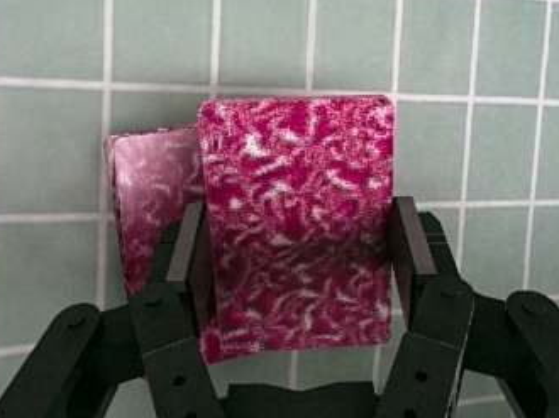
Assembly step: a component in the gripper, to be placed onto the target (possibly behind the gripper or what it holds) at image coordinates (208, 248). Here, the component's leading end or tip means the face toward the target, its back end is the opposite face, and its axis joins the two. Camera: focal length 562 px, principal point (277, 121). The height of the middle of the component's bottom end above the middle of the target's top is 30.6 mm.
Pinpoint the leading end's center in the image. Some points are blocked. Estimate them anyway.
(299, 227)

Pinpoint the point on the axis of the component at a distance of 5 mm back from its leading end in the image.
(299, 235)

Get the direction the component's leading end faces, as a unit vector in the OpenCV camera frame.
[0.04, -0.30, 0.95]

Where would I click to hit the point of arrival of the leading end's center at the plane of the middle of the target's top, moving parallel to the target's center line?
(271, 205)

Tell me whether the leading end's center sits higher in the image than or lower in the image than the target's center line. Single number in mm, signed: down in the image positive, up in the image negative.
-14

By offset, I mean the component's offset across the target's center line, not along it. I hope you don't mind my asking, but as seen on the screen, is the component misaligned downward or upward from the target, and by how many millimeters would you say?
Upward, 14 mm

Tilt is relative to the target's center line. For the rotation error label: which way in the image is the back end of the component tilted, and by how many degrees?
Left, 20°

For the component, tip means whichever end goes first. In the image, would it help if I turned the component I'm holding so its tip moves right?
No

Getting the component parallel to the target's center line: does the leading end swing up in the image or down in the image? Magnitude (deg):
Down, 12 degrees

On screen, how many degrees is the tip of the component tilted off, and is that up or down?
12°, up

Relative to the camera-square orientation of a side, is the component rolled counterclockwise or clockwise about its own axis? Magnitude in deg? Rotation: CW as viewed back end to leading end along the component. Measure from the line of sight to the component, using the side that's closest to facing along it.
Counterclockwise, 3 degrees

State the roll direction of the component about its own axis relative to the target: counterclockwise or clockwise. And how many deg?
Counterclockwise, 1 degree
